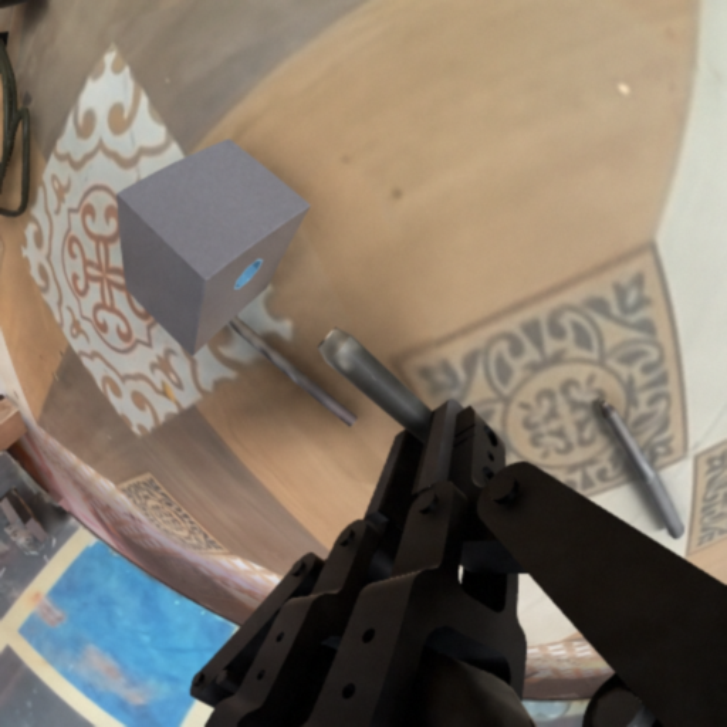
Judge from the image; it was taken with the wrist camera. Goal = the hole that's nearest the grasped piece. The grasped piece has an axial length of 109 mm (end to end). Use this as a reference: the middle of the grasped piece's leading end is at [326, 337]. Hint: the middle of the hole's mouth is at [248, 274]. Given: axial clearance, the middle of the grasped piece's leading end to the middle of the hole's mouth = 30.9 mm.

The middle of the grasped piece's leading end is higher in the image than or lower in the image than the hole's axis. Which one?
higher
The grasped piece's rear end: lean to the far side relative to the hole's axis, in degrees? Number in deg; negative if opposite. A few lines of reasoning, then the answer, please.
If it were straight, the grasped piece would be seen about 91° from end-on
It's seen about 94° from end-on
Its rear end leans 94 - 91 = 3° to the far side, so its leading end points to the near side
So: 3
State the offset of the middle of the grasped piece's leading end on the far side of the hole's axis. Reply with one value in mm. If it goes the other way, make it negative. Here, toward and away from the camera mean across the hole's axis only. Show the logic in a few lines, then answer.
Leading end at [326, 337], hole at [248, 274]
Gap along the axis ≈ 30.9 mm
Pushed straight in, it lands at [246, 264]
Its miss has a component of 8.4 px to the near side
Scale that way ≈ 0.87 px/mm
Offset = 8.4 / 0.87 = 9.7 mm
So: -9.7
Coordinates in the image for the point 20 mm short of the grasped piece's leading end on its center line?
[378, 383]
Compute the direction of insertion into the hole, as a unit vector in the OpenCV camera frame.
[-0.73, -0.66, -0.15]
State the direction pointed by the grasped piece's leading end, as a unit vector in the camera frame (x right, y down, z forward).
[-0.73, -0.66, -0.20]
